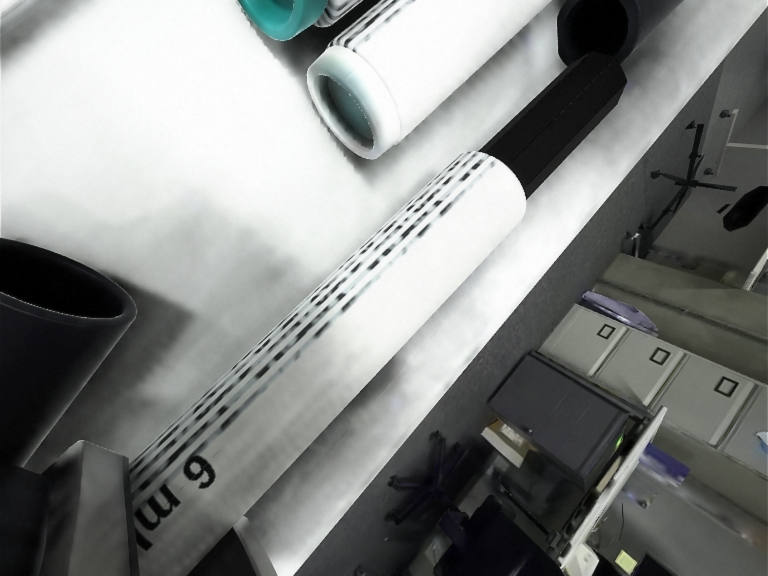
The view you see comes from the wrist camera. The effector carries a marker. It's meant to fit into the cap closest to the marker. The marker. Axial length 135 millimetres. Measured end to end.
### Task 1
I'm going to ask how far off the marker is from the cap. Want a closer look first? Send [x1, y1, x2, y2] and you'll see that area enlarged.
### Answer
[418, 0, 768, 350]
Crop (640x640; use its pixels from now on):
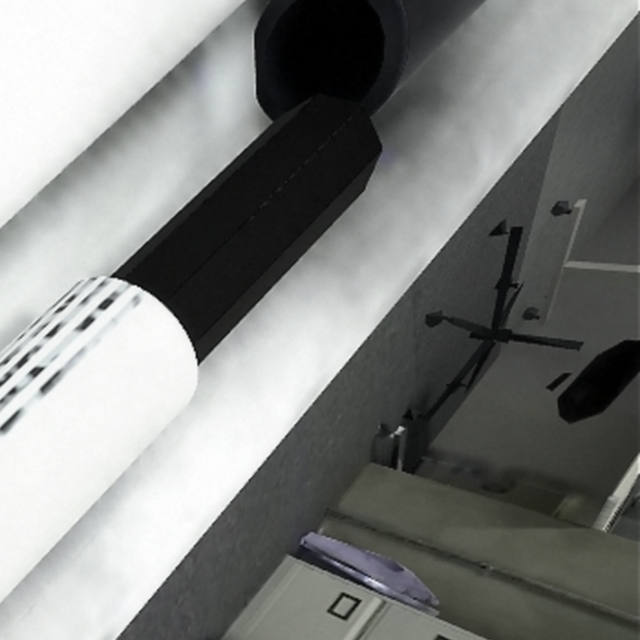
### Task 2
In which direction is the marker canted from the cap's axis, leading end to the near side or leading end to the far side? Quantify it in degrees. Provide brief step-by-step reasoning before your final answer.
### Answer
Leading end at (320, 154)
50 mm back along its center line: (56, 416)
If it were straight, that would be at (48, 415)
The difference has a component of 5.5 px to the near side
At about 4.41 px/mm, that's 5.5 / 4.41 = 1.2 mm
Its rear end leans asin(1.2 / 50) = 1° that way, so its leading end points to the far side
Answer: far side, 1°
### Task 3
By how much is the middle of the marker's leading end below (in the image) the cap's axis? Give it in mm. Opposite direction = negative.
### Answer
+8.8
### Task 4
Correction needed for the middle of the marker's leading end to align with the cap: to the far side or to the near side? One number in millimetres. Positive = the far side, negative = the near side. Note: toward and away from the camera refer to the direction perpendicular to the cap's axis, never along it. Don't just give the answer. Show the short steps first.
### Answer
Leading end at (320, 154), cap at (322, 58)
Gap along the axis ≈ 13.7 mm
Pushed straight in, it lands at (382, 95)
Its miss has a component of 23.7 px to the near side
Scale that way ≈ 9.1 px/mm
Offset = 23.7 / 9.1 = 2.6 mm
Answer: +2.6
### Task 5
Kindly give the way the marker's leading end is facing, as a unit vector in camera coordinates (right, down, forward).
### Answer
[0.69, -0.68, 0.23]
